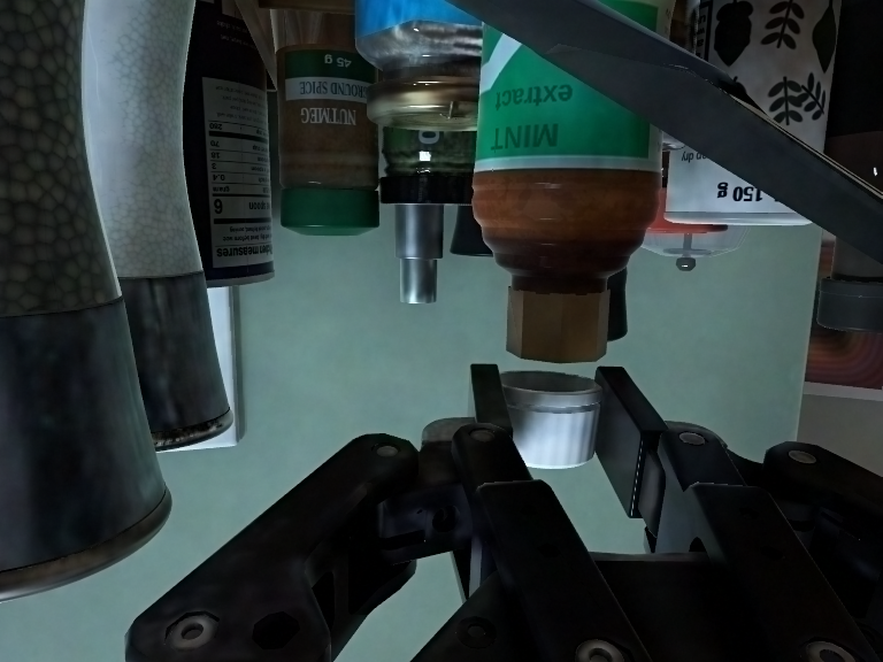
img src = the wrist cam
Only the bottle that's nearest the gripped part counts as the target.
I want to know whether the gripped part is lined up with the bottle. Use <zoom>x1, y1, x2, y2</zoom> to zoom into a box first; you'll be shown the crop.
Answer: <zoom>450, 290, 640, 480</zoom>
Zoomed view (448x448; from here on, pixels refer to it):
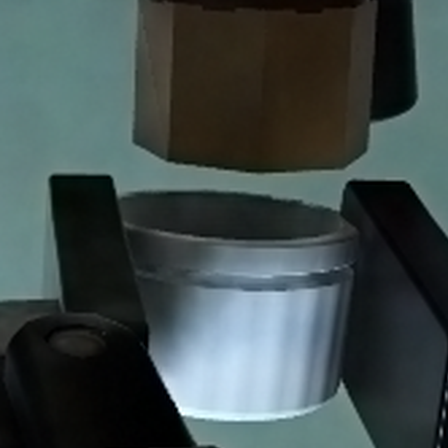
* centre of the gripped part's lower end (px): [223, 214]
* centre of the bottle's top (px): [249, 146]
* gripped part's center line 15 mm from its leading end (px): [215, 345]
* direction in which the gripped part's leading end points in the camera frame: [0.04, -0.99, -0.13]
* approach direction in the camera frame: [0.01, -0.98, -0.18]
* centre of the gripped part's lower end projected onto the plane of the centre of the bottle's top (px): [226, 137]
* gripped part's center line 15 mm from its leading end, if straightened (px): [217, 342]
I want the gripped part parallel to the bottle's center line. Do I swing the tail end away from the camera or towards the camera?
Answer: away
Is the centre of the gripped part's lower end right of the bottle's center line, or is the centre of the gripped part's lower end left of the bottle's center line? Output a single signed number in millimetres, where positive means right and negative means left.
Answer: -2
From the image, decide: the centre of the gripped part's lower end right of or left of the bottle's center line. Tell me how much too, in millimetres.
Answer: left, 2 mm
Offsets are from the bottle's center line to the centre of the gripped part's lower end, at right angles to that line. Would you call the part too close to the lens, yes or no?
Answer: No
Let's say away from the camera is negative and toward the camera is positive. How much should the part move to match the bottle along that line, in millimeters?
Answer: +4 mm
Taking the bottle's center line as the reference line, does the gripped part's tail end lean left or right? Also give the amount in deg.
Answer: left, 1°
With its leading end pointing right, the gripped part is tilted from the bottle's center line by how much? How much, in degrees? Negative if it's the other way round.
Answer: 1
